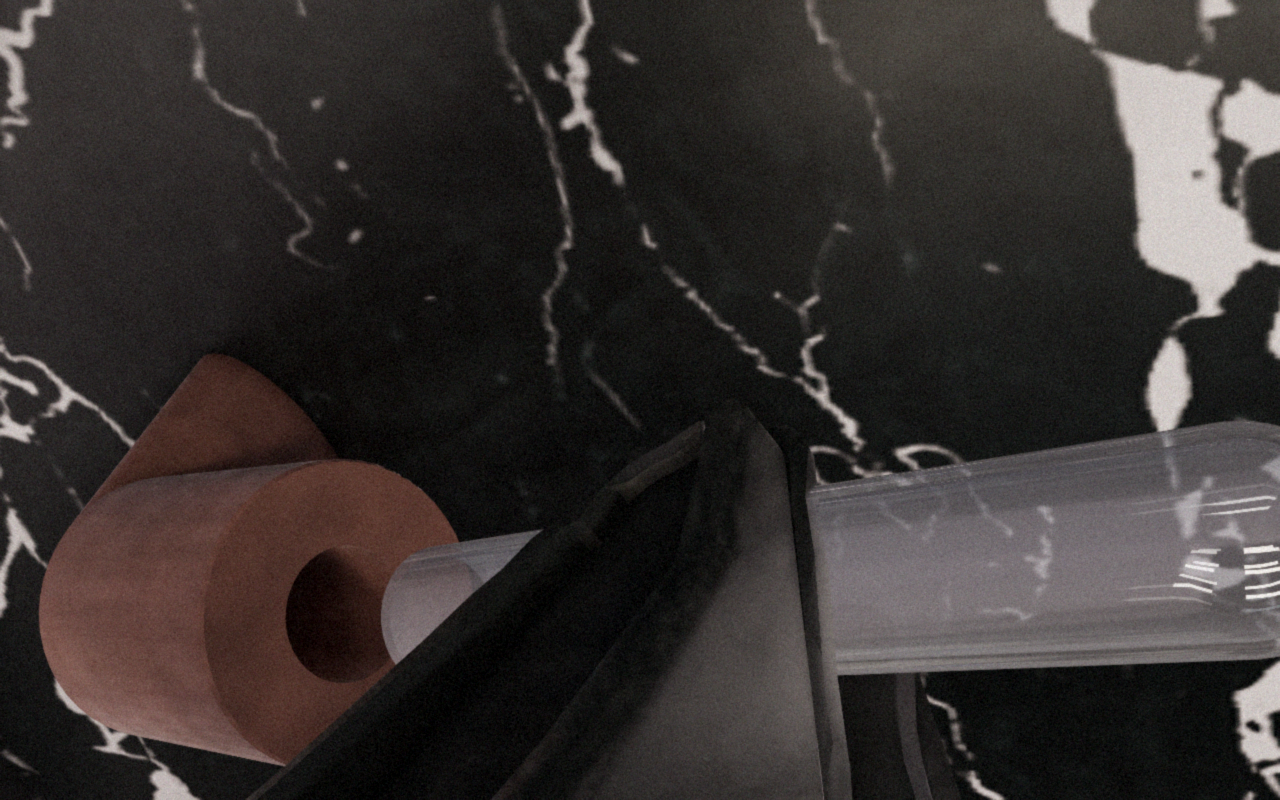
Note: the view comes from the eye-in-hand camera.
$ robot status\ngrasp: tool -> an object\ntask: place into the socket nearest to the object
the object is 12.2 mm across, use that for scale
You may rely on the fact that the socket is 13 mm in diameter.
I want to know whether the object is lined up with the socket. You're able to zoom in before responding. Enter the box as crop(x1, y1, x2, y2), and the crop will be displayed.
crop(120, 410, 510, 800)
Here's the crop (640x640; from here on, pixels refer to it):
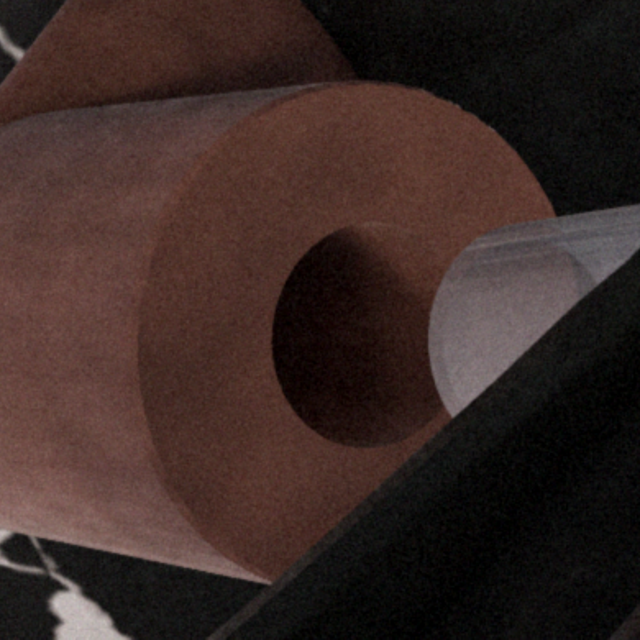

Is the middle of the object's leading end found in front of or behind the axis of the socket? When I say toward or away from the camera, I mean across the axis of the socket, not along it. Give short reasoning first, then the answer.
Leading end at (529, 340), socket at (373, 334)
Gap along the axis ≈ 19.0 mm
Pushed straight in, it lands at (343, 332)
Its miss has a component of 29.4 px toward the viewer
Scale that way ≈ 15.18 px/mm
Offset = 29.4 / 15.18 = 1.9 mm
So: In front

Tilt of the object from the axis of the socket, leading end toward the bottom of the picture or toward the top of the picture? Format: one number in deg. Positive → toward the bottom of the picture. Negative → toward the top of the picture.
+5
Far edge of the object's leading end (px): (625, 344)
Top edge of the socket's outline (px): (381, 222)
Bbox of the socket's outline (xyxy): [272, 222, 468, 448]
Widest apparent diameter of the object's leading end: 237 px
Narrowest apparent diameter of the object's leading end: 196 px
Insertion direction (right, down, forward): [-0.66, 0.08, 0.74]
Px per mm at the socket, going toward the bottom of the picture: 17.4
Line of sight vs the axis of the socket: 31 degrees
